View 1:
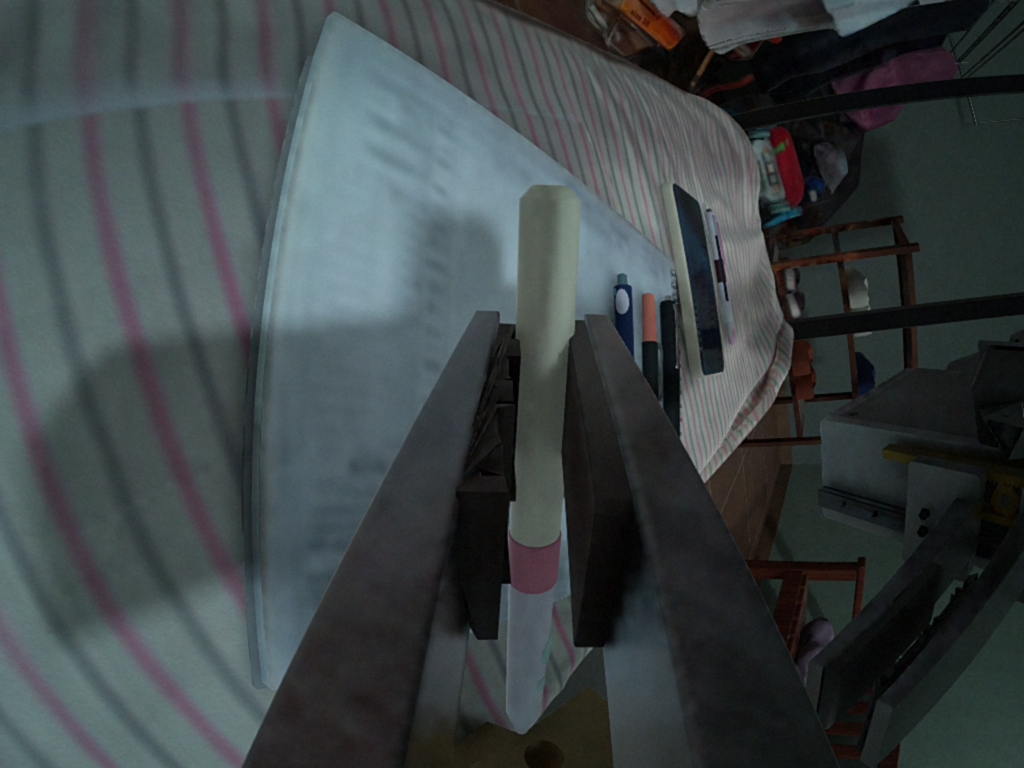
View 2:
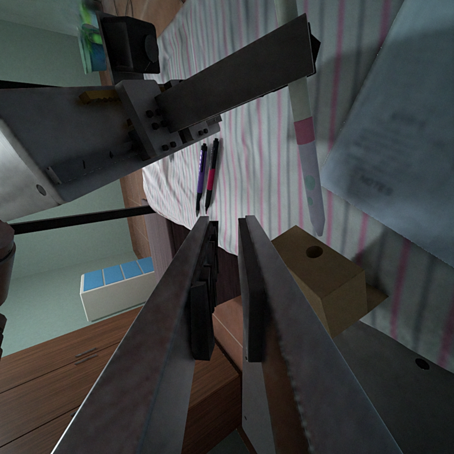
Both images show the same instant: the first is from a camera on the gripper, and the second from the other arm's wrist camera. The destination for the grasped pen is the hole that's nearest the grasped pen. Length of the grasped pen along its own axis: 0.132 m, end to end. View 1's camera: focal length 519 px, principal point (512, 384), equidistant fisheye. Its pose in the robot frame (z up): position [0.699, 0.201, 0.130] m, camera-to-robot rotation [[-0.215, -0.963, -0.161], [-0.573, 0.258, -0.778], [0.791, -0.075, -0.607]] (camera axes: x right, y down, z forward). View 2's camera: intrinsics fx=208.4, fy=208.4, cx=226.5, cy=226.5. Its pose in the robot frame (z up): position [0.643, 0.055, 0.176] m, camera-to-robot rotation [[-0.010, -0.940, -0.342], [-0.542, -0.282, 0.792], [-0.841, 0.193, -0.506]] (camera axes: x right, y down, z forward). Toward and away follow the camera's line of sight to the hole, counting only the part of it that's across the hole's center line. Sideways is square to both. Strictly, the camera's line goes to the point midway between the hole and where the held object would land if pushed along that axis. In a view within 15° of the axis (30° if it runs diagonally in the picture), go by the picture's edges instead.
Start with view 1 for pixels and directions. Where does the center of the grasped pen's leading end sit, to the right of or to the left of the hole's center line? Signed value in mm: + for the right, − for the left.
-9.3
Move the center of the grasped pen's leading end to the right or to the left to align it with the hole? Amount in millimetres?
9.3 mm right
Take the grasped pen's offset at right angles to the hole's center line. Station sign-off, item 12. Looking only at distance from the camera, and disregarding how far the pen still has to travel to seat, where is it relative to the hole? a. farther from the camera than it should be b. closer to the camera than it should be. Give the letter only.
a
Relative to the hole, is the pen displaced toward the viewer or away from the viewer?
Away from the viewer
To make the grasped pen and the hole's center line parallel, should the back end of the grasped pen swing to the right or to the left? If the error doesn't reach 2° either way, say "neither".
Right
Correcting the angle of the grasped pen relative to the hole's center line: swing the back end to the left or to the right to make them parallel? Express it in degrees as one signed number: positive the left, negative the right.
-9
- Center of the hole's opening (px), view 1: (544, 757)
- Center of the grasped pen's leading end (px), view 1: (521, 729)
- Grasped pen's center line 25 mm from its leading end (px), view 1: (525, 682)
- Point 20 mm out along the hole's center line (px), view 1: (562, 727)
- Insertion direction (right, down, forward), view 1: [-0.18, 0.89, 0.42]
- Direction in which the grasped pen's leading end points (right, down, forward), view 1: [-0.02, 0.92, 0.40]
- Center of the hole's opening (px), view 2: (314, 251)
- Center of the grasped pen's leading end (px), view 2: (320, 235)
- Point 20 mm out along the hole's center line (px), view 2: (308, 230)
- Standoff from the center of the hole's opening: 7.5 mm
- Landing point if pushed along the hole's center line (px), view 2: (321, 243)
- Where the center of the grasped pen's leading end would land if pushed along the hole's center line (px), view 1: (516, 740)
